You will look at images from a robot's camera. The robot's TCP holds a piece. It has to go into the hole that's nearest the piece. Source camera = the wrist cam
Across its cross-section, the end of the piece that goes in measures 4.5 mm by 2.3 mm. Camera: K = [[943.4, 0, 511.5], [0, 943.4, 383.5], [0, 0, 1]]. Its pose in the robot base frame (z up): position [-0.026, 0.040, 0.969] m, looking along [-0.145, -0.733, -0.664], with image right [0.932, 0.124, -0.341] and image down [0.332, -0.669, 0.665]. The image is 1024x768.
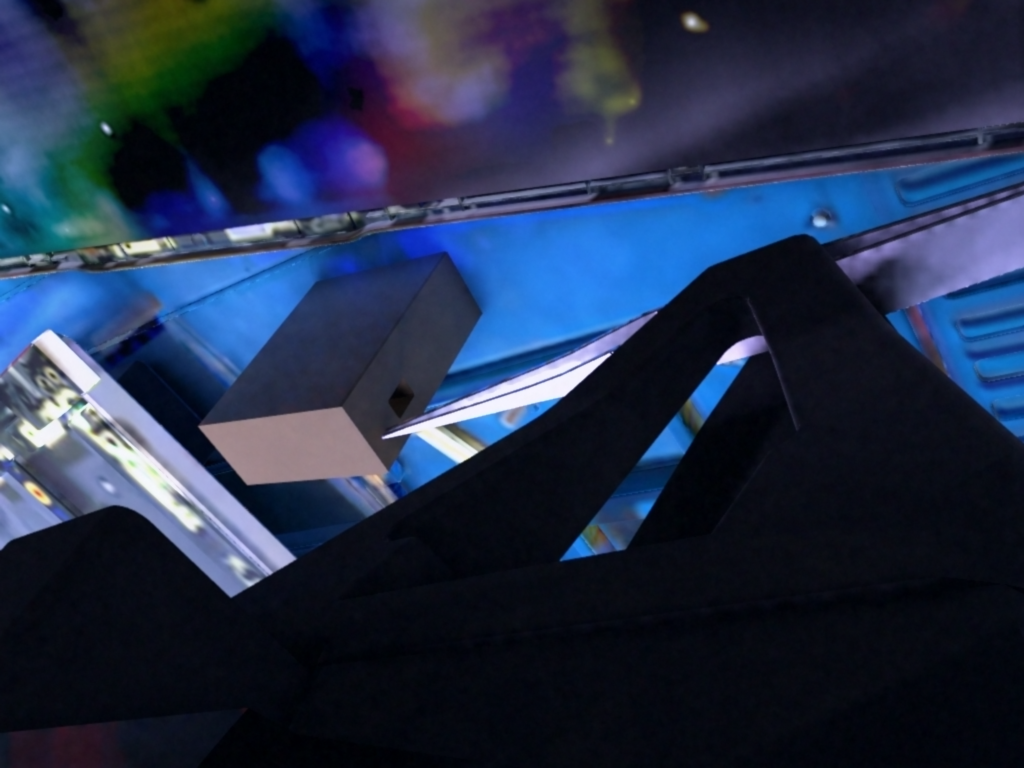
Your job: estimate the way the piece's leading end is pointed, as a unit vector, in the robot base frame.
[-0.72, -0.69, 0.06]
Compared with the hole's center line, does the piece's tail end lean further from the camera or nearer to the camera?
nearer
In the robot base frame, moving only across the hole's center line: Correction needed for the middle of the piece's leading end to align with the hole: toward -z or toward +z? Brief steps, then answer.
Move toward the bottom of the picture ≈ -5.6 mm, along [0.45, -0.64, 0.63]
Move further from the camera ≈ 5.8 mm, along [0.36, -0.52, -0.78]
z: -5.6 × 0.63 + 5.8 × -0.78 = -8.1 mm
So: -z
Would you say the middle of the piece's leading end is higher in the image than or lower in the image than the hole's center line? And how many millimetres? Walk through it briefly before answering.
Leading end at [385, 433], hole at [401, 398]
Gap along the axis ≈ 0.4 mm
Pushed straight in, it lands at [383, 433]
Its miss has a component of 33.1 px toward the bottom of the picture
Scale that way ≈ 5.89 px/mm
Offset = 33.1 / 5.89 = 5.6 mm
So: lower, 5.6 mm
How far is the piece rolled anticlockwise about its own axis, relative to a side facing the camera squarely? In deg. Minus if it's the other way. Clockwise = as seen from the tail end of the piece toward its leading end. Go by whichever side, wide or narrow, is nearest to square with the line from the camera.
+30
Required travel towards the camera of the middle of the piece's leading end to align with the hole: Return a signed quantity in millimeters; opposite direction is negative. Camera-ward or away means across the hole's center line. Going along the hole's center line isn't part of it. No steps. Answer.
-5.8
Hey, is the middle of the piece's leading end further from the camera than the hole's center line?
no
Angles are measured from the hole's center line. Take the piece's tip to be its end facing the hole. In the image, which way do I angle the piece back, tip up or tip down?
Tip up
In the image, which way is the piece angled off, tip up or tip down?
Tip down
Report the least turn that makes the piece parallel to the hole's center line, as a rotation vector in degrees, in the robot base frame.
[2, -3, -9]
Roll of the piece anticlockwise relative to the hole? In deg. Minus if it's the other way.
-2
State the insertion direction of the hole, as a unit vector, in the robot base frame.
[-0.82, -0.57, 0.00]
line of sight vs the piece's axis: 47°
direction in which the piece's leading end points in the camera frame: [-0.78, 0.26, 0.57]
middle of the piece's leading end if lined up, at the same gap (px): [403, 397]
